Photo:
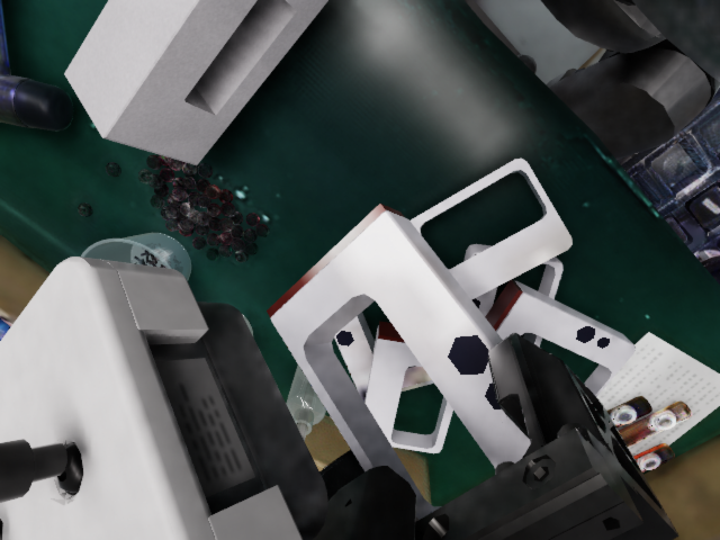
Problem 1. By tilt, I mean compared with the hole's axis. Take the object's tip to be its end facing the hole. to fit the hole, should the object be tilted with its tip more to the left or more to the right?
left
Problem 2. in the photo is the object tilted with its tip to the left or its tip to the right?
right
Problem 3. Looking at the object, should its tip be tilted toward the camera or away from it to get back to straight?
toward
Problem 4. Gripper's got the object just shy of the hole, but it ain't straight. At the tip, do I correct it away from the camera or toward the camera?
Toward
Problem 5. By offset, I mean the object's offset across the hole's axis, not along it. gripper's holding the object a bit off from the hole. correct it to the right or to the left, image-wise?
to the right
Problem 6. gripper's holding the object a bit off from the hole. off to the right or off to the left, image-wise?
to the left
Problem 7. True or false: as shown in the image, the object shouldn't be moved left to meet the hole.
True
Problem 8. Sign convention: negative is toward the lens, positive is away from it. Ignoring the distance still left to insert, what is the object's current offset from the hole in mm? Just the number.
-8.0
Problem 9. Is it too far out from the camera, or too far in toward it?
Too far in toward the camera, 8.0 mm.
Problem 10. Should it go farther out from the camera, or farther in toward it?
Farther out from the camera, 8.0 mm.
